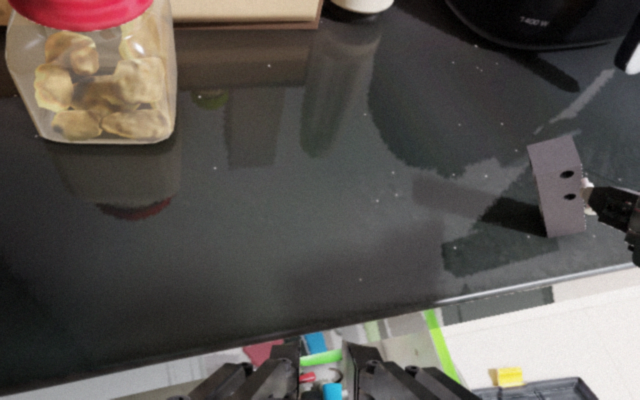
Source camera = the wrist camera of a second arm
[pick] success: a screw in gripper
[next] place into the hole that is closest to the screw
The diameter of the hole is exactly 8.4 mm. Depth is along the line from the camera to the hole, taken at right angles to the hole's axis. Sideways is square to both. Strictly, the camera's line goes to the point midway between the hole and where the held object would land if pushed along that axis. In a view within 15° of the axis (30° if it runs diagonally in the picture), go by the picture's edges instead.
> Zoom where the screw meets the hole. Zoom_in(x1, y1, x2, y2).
zoom_in(520, 120, 620, 220)
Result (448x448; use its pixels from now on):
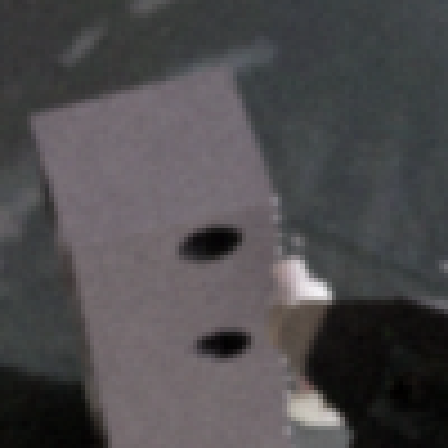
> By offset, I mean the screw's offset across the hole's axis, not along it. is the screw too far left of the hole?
no
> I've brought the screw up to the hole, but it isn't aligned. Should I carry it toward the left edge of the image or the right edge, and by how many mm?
The left edge, 8 mm
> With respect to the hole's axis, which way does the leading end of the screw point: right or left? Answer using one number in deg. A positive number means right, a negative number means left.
1
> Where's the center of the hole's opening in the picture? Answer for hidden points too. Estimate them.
(210, 244)
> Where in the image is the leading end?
(287, 263)
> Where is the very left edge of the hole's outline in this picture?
(178, 253)
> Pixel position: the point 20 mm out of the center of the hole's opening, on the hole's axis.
(248, 360)
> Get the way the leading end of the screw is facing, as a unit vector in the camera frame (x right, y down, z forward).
[0.04, -0.84, 0.55]
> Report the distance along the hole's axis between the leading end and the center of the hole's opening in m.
0.007 m
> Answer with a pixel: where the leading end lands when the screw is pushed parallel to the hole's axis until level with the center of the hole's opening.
(273, 225)
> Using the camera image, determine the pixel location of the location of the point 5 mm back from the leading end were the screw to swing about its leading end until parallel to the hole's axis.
(298, 292)
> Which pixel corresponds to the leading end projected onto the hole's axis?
(222, 283)
